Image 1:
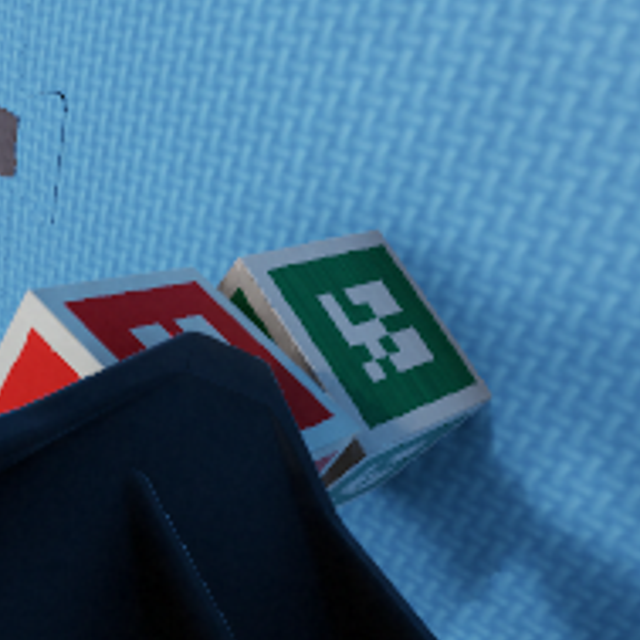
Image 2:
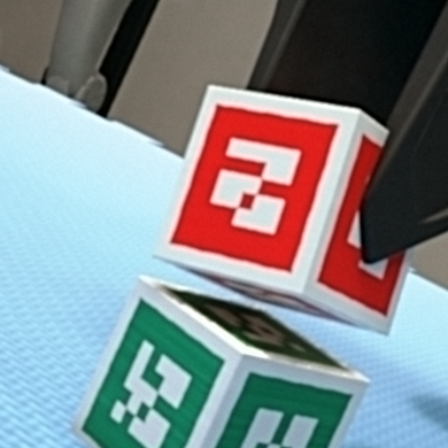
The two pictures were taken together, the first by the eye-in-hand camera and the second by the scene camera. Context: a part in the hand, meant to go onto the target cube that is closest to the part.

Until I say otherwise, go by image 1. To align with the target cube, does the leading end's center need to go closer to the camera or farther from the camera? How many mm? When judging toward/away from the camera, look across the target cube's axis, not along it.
Farther, 0.2 mm

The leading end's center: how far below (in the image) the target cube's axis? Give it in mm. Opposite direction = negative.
+0.6

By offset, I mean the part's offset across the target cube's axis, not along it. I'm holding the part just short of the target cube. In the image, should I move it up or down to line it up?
up

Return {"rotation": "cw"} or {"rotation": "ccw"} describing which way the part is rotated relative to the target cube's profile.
{"rotation": "ccw"}

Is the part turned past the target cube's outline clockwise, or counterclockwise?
counterclockwise

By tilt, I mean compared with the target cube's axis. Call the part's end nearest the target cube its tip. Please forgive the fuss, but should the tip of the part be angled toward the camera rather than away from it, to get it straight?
Yes

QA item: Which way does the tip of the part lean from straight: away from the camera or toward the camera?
The tip leans 15° away from the camera.
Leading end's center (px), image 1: [214, 428]
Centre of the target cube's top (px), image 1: [243, 413]
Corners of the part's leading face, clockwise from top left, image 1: [193, 265], [362, 428], [233, 583], [91, 430]
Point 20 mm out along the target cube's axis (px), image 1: [135, 452]
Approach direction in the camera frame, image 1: [0.74, -0.31, 0.59]
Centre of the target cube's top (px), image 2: [255, 327]
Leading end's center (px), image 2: [272, 297]
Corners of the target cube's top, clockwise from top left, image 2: [137, 274], [264, 307], [372, 381], [244, 352]
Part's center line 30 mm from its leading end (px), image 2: [321, 142]
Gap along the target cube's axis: 6.2 mm
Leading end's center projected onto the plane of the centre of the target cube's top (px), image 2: [257, 328]
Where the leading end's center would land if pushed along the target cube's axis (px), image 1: [245, 417]

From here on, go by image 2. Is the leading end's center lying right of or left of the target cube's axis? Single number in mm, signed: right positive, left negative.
+0.5
